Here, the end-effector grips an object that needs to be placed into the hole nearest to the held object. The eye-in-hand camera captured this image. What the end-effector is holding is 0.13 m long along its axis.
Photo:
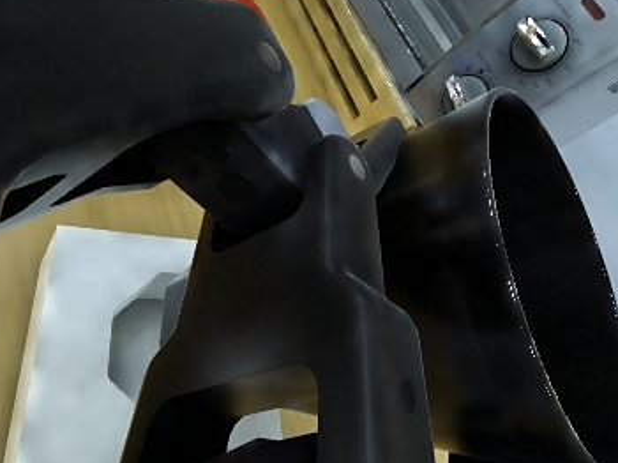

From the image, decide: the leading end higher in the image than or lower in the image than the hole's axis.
higher
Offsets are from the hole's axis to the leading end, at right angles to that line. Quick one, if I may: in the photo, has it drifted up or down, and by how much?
Up, 6.2 mm
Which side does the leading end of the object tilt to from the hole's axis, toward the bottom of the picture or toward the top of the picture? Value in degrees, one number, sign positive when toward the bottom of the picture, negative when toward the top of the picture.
-10
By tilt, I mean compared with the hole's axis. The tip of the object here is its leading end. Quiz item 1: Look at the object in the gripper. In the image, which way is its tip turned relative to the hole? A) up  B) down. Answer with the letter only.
A
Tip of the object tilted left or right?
Left
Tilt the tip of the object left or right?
Right
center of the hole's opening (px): [187, 339]
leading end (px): [221, 318]
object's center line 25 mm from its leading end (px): [259, 311]
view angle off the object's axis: 32°
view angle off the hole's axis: 25°
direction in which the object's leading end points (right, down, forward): [-0.74, 0.29, 0.61]
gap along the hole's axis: 13.8 mm
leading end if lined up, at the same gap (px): [201, 329]
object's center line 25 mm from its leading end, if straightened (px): [251, 297]
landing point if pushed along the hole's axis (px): [207, 328]
